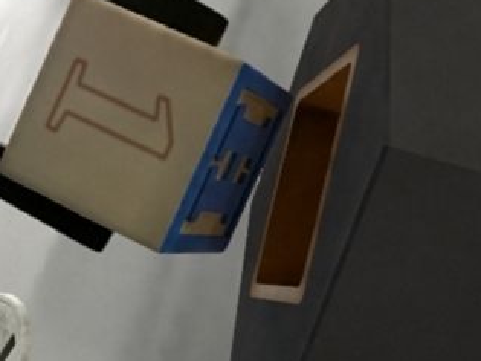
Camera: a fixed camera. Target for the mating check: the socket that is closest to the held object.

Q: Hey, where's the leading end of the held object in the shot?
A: [235, 168]

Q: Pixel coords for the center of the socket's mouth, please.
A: [298, 182]

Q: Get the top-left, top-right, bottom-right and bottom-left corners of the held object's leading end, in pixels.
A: [248, 58], [296, 96], [224, 257], [160, 256]

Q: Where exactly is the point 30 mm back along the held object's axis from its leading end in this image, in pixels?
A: [80, 96]

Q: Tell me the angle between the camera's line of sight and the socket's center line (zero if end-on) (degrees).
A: 78°

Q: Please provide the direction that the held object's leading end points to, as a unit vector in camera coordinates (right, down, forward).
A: [0.87, 0.40, -0.28]

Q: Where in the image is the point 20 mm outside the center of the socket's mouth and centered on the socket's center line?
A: [178, 149]

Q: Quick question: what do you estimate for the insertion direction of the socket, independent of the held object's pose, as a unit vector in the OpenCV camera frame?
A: [0.95, 0.26, 0.17]

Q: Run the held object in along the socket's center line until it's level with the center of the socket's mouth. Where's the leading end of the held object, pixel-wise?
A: [298, 185]

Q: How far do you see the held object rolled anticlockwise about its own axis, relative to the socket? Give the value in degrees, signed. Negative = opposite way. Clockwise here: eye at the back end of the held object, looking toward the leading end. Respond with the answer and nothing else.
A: -10

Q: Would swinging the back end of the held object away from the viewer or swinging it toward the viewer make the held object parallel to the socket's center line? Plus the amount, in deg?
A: Toward, 26°

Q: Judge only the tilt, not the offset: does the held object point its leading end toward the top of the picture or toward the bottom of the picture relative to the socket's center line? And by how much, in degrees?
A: Down, 9°

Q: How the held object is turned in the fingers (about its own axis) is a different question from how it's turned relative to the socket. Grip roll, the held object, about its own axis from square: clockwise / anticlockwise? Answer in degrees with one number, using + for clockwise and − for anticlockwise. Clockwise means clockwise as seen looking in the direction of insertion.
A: 7
